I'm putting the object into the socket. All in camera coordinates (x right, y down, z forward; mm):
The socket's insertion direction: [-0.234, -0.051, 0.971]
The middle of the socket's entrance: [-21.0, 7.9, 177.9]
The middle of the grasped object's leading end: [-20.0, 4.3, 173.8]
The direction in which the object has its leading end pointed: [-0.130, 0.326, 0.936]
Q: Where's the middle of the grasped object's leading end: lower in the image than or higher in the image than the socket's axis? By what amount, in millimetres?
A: 3.8 mm higher

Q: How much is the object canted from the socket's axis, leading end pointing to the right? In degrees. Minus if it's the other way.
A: +5

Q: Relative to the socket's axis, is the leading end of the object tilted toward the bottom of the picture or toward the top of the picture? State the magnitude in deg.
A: 22 degrees down
